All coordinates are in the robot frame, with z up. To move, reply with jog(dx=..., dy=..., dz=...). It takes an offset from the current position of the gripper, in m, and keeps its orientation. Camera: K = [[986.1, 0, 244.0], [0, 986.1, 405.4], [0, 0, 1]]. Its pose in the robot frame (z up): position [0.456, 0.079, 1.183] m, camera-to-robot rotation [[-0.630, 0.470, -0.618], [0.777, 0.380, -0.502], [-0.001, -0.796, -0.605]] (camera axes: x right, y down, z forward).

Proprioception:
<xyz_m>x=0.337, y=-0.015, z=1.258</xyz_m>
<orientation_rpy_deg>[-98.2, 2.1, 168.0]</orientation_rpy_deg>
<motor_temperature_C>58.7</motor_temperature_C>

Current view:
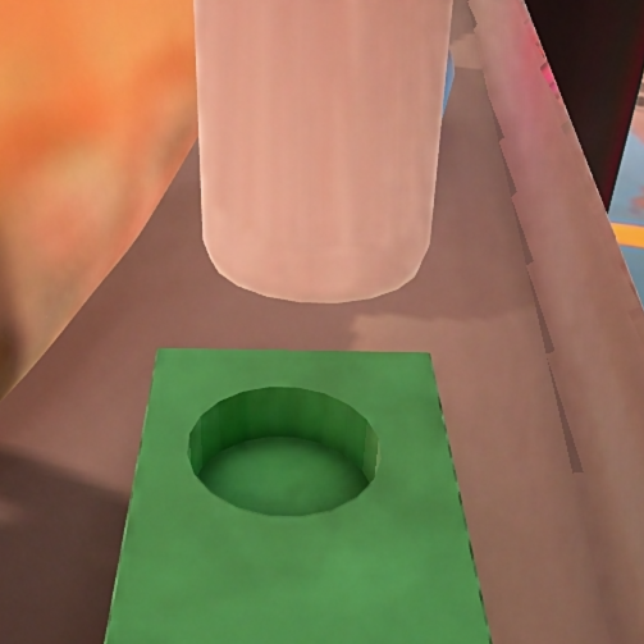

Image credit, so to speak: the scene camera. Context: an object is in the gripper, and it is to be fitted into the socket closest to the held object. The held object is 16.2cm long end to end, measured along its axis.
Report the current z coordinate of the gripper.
1.258 m
